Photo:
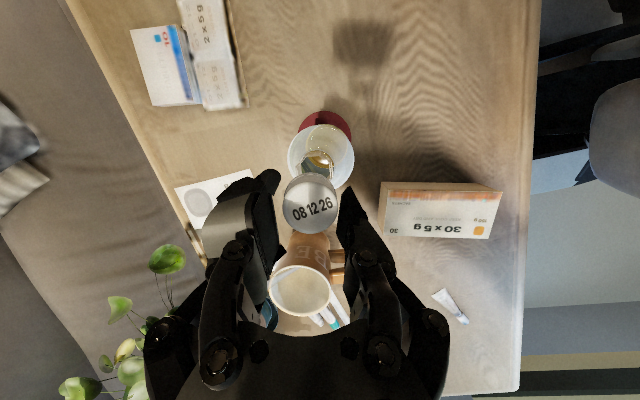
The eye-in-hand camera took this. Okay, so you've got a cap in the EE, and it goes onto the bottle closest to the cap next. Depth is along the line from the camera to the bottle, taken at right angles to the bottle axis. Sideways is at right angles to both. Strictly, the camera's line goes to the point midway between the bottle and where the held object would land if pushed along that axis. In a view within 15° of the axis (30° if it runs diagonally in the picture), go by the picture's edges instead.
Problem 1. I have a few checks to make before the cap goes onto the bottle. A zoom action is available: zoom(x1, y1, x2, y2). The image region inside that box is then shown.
zoom(260, 140, 370, 250)
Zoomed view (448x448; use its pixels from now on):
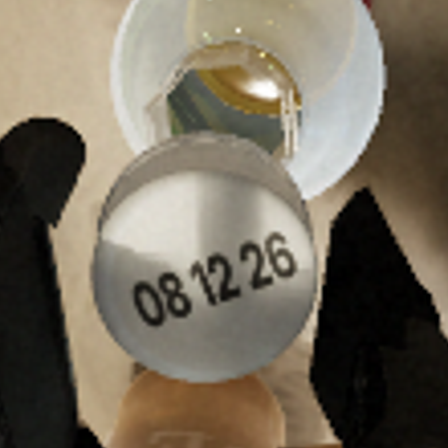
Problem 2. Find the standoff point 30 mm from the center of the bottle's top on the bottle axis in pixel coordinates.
(196, 180)
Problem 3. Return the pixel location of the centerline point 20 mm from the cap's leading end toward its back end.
(205, 280)
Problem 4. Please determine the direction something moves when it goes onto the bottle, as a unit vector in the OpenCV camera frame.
[0.07, -0.34, 0.94]
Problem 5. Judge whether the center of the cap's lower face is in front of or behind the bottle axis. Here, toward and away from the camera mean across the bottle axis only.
behind
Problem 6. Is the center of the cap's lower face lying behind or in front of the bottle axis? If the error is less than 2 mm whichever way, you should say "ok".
behind
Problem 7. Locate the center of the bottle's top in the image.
(219, 133)
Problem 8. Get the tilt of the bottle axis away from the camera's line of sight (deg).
14 deg
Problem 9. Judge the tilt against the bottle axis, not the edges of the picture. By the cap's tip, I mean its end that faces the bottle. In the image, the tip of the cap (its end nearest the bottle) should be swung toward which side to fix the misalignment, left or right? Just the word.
right
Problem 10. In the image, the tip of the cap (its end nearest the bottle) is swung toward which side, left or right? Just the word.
left
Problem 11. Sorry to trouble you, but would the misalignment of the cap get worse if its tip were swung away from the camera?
Yes
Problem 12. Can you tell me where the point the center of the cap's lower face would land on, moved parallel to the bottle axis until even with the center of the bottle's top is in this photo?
(217, 200)
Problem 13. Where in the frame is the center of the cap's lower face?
(205, 233)
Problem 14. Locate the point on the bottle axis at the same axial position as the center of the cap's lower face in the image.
(207, 158)
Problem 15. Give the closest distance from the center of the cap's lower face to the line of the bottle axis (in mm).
11.8 mm
